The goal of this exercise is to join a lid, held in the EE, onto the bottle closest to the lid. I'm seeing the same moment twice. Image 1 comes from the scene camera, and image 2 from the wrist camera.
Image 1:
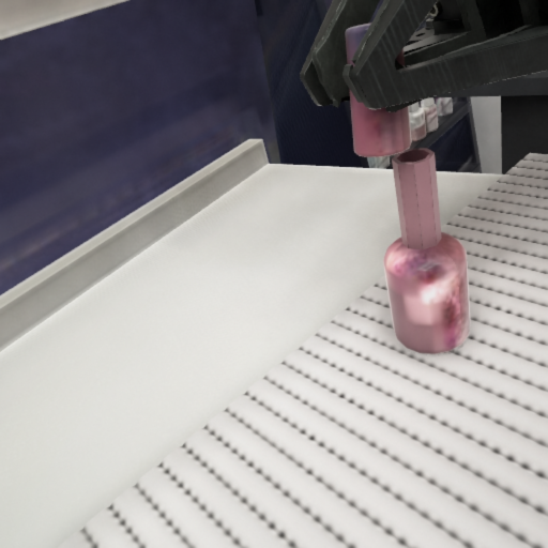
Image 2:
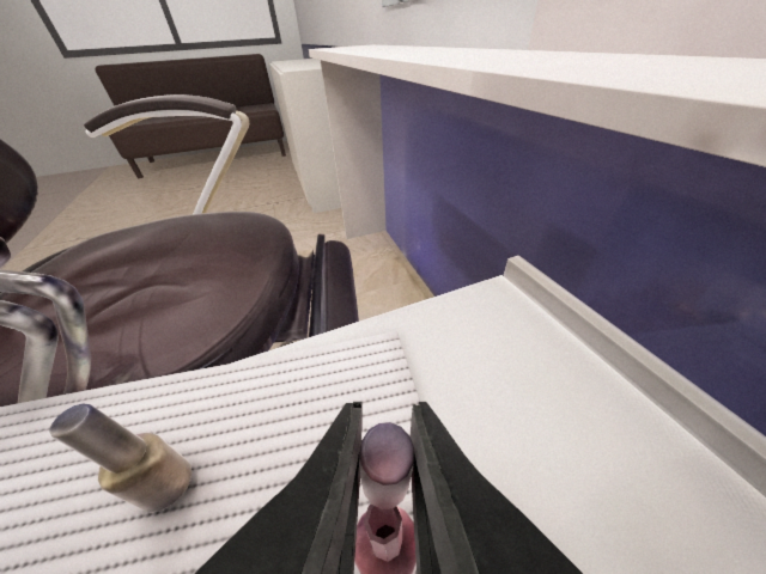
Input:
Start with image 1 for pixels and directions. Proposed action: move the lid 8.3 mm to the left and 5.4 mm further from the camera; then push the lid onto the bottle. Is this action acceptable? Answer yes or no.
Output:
No. That move goes the wrong way. Swing the lid's upper end 3 degrees to the left and 7 degrees nearer to the camera, pivoting on its bottom. Move the lid 8.3 mm to the right and 5.4 mm further from the camera. Then slide it straight on.
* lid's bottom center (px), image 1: [383, 150]
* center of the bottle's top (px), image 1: [412, 156]
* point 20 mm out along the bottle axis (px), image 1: [405, 88]
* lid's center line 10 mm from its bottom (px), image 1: [380, 115]
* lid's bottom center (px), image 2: [385, 479]
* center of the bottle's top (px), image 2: [382, 520]
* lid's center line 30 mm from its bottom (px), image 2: [386, 454]
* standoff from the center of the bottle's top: 5.5 mm
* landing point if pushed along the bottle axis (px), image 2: [385, 485]
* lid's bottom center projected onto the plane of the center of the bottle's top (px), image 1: [385, 167]
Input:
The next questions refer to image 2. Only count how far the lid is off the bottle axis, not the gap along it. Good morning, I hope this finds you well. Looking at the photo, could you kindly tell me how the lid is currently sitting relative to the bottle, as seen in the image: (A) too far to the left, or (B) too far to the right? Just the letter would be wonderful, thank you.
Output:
B
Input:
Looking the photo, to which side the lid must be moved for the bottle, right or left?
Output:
Left
